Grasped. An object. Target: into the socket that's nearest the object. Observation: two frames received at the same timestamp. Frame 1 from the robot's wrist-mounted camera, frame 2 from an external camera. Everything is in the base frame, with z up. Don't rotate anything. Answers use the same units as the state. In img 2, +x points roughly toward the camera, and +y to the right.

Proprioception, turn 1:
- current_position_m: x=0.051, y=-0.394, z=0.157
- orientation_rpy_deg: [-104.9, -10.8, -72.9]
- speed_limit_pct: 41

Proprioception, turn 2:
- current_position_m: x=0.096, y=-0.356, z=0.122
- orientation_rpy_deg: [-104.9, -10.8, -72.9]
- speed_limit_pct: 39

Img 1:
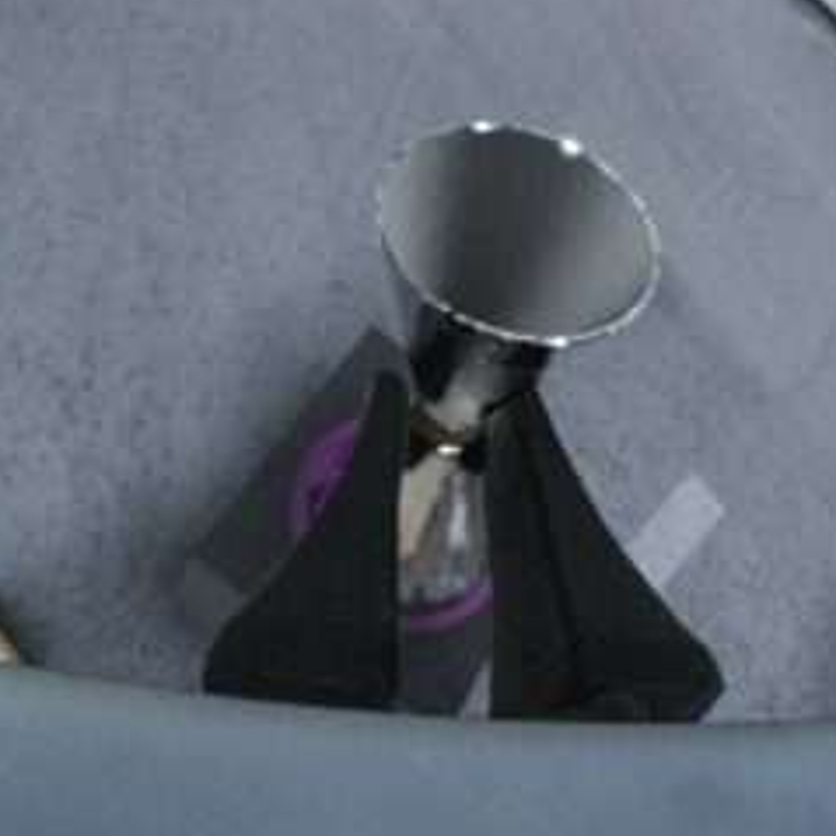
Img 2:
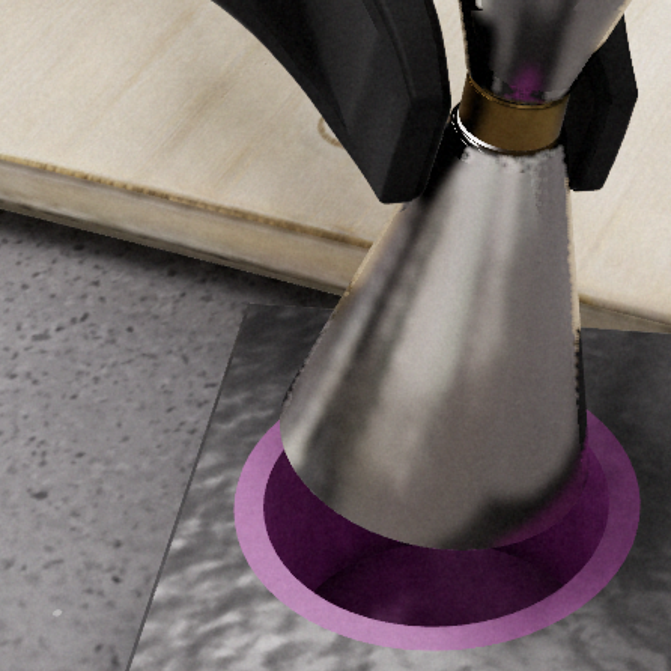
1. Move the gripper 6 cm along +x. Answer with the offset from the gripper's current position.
x=0.060, y=0.000, z=0.000
